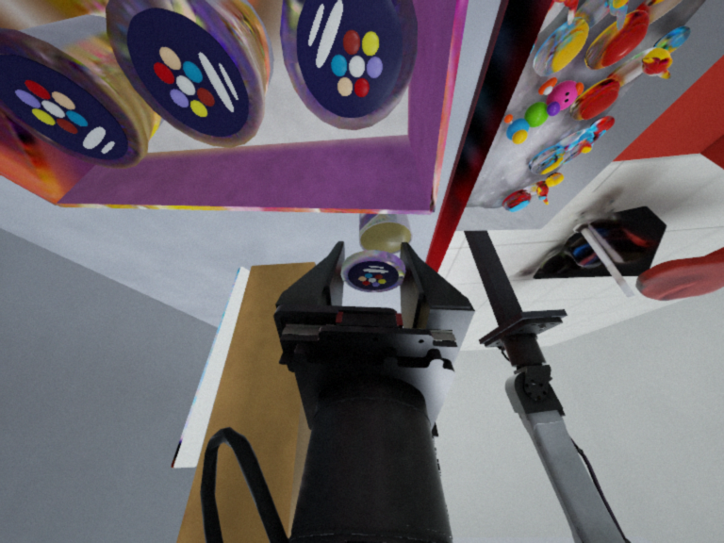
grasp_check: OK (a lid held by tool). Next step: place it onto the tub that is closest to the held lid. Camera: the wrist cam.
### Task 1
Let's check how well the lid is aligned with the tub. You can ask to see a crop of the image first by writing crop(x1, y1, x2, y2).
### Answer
crop(330, 190, 430, 290)
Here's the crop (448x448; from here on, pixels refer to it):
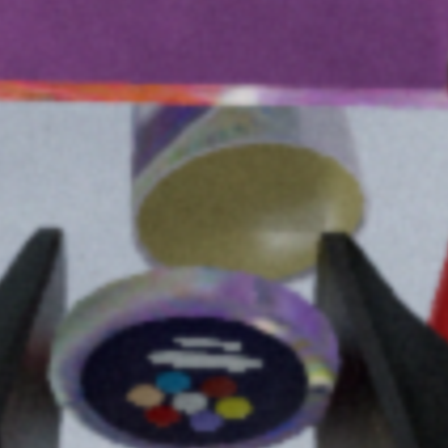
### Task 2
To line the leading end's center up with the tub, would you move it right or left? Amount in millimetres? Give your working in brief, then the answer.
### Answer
Leading end at [194, 361], tub at [249, 224]
Gap along the axis ≈ 28.8 mm
Pushed straight on, it lands at [184, 227]
Its miss has a component of 65.1 px left
Scale that way ≈ 5.48 px/mm
Offset = 65.1 / 5.48 = 11.9 mm
=> 11.9 mm right
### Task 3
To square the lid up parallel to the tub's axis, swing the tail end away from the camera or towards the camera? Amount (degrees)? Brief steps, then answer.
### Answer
If it were straight, the lid would be seen about 58° from end-on
It's seen about 54° from end-on
Its tail end leans 58 - 54 = 4° towards the camera, so its leading end points away from the camera
=> 4° away
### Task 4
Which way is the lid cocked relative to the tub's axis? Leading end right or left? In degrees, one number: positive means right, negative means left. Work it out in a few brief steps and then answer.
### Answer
Leading end at [194, 361]
10 mm back along its center line: [193, 411]
If it were straight, that would be at [197, 413]
The difference has a component of 4.3 px left
At about 6.18 px/mm, that's 4.3 / 6.18 = 0.7 mm
Its tail end leans asin(0.7 / 10) = 4° that way, so its leading end points right
=> 4
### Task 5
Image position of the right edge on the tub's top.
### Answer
[327, 216]
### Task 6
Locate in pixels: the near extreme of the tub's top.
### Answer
[247, 172]
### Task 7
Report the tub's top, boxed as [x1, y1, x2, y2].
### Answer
[173, 172, 326, 271]
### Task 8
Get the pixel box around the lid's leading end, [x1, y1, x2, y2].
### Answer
[52, 266, 338, 435]
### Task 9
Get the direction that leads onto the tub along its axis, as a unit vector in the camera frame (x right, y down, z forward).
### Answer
[-0.03, -0.85, 0.52]
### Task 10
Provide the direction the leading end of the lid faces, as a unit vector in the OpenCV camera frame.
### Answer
[0.05, -0.81, 0.58]
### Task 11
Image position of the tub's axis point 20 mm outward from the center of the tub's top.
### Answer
[260, 315]
